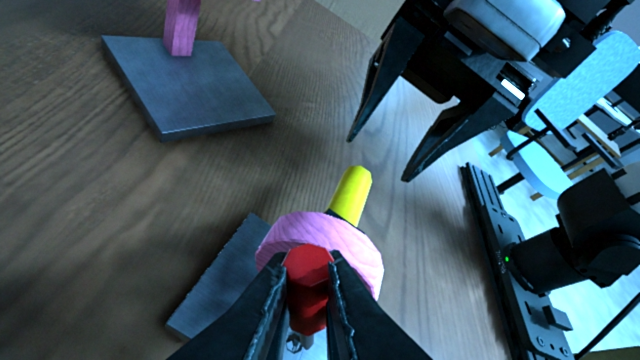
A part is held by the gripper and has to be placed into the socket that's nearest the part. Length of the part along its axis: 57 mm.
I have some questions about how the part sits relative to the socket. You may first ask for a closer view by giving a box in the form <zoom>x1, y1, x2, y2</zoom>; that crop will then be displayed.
<zoom>260, 230, 390, 360</zoom>
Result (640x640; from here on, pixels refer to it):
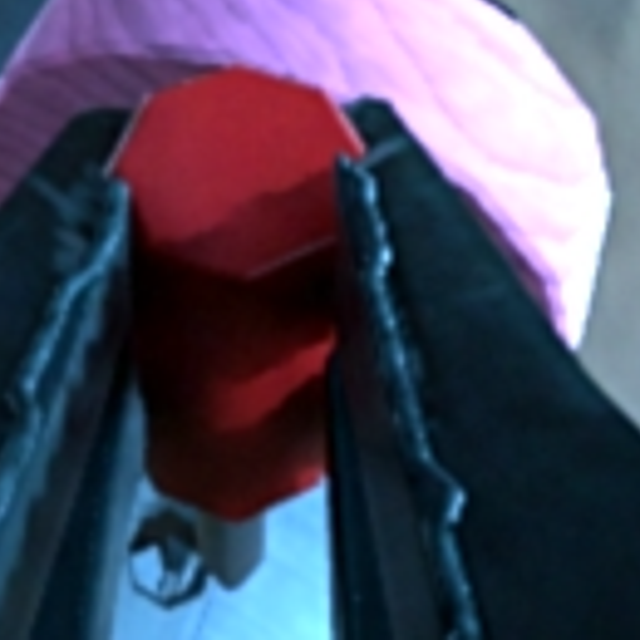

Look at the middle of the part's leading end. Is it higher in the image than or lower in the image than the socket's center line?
lower

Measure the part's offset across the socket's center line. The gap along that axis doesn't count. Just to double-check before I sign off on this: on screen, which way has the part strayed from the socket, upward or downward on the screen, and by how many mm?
Downward, 3.8 mm

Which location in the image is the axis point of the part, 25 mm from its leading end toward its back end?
[234, 428]

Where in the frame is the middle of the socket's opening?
[170, 550]

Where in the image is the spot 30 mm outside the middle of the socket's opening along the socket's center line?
[326, 480]

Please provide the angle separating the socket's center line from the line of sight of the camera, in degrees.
26

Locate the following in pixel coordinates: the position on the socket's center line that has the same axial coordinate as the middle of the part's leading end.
[236, 520]

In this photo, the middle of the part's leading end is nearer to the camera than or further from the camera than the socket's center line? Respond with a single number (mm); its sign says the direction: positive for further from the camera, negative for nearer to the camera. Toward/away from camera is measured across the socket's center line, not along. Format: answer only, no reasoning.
-1.9

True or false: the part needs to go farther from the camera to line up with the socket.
True

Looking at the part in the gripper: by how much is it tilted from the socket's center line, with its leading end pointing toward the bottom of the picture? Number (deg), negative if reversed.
21

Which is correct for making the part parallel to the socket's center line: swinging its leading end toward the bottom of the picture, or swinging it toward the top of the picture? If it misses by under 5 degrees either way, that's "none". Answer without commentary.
up

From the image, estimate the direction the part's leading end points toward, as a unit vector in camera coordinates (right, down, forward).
[-0.04, 0.79, 0.61]

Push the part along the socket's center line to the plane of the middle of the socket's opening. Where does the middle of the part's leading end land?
[164, 602]

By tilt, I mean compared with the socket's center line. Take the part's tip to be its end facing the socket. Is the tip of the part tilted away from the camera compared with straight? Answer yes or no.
yes

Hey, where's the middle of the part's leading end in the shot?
[231, 576]

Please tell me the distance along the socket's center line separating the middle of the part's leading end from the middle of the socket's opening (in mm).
13.9
